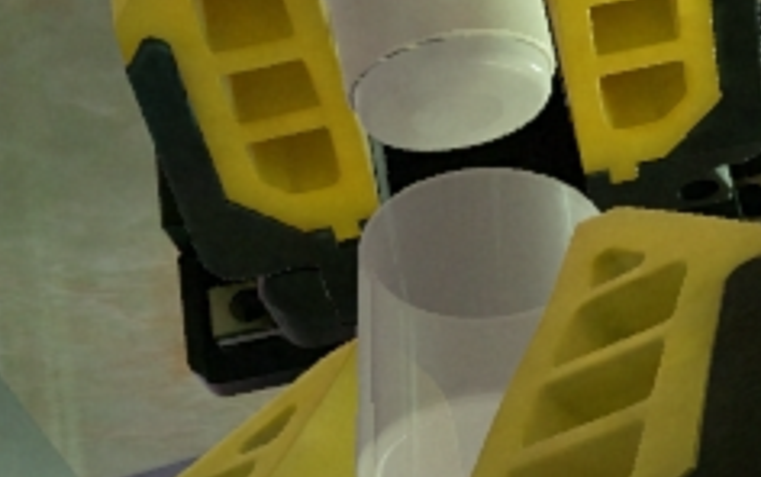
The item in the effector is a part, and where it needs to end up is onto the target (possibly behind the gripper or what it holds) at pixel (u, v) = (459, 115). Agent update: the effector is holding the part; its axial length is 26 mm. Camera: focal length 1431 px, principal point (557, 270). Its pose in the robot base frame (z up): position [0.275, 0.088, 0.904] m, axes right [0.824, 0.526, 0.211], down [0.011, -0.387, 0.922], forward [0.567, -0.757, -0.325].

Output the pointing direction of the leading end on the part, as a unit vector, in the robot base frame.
[0.27, -0.20, -0.94]

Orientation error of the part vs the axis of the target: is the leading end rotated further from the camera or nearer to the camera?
further

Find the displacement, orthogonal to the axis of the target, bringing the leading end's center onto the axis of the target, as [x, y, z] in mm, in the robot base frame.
[0.2, 0.4, 0.0]

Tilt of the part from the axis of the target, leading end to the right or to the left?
right

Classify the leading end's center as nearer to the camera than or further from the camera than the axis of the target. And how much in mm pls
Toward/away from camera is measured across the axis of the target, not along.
further, 0.2 mm
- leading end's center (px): (484, 249)
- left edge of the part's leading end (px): (361, 264)
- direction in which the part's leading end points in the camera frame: [-0.08, -0.79, 0.61]
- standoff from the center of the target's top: 15.2 mm
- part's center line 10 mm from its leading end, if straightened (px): (504, 341)
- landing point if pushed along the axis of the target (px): (456, 116)
